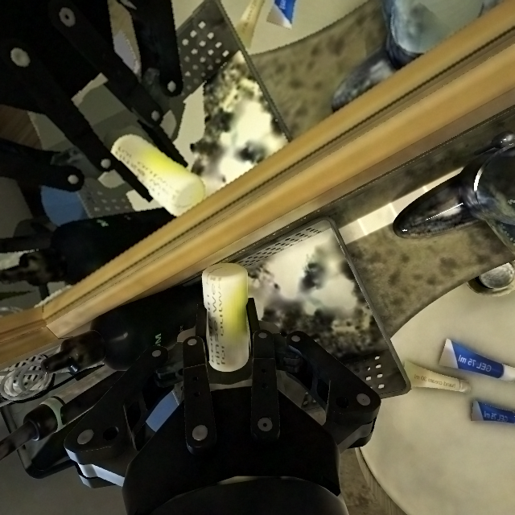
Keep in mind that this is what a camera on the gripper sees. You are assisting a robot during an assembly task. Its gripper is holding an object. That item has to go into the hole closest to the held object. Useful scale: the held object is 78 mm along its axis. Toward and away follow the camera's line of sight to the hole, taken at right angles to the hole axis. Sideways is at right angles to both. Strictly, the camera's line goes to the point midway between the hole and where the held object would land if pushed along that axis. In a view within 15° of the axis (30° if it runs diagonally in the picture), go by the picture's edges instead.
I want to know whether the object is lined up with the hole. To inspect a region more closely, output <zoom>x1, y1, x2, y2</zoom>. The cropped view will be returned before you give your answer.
<zoom>110, 210, 310, 410</zoom>
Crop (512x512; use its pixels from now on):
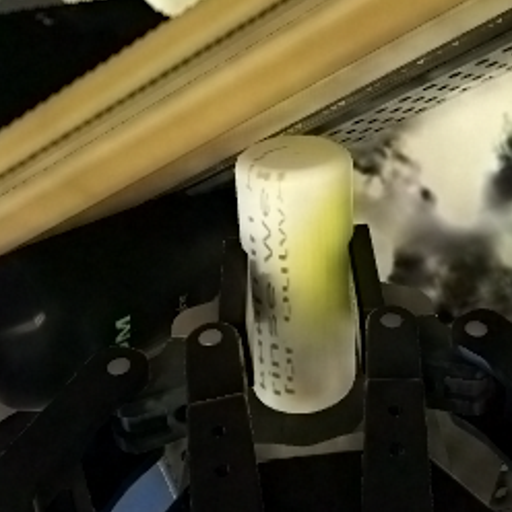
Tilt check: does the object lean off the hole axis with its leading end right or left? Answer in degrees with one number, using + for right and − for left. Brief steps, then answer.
Leading end at (304, 383)
50 mm back along its center line: (295, 242)
If it were straight, that would be at (223, 254)
The difference has a component of 66.1 px right
At about 3.61 px/mm, that's 66.1 / 3.61 = 18.3 mm
Its tail end leans asin(18.3 / 50) = 21° that way, so its leading end points left
So: -21
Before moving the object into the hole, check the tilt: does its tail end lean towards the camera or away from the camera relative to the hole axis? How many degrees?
Towards, 13°
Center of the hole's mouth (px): (326, 414)
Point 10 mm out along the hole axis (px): (311, 390)
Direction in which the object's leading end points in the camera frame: [0.02, 0.93, 0.36]
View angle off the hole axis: 56°
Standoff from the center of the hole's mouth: 14.7 mm
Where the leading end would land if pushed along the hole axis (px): (326, 418)
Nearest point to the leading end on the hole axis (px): (304, 379)
